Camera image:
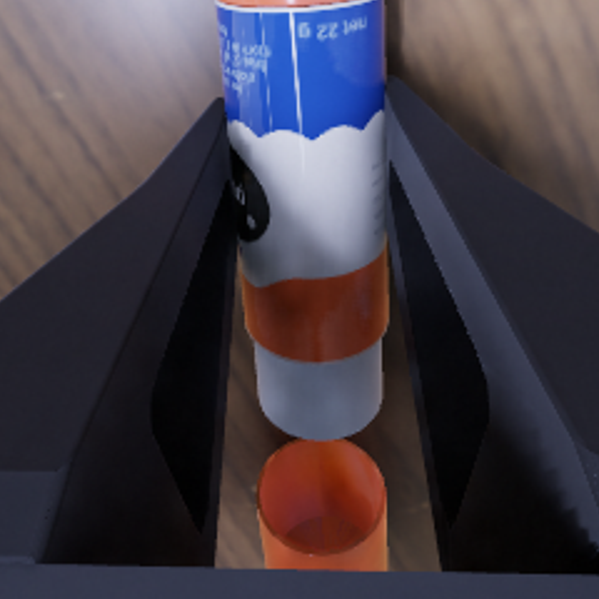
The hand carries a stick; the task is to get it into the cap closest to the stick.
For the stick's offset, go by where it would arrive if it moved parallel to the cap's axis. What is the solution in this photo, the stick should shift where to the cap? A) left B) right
A
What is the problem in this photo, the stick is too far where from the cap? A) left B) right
B
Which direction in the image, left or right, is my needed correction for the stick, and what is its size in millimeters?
Left, 1.7 mm
